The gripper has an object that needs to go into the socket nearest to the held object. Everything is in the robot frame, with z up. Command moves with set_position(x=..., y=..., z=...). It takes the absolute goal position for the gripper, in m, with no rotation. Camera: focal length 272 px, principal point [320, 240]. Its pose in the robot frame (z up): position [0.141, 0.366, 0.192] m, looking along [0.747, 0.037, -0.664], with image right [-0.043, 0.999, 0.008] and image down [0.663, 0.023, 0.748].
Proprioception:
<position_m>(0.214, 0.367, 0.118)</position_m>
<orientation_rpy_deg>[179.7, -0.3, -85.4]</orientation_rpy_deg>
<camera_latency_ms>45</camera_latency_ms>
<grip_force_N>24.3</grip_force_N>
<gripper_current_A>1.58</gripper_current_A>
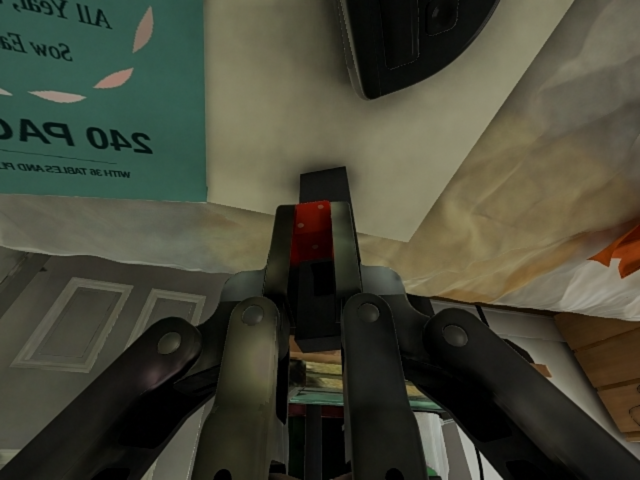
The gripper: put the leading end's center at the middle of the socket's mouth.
set_position(x=0.235, y=0.375, z=0.119)
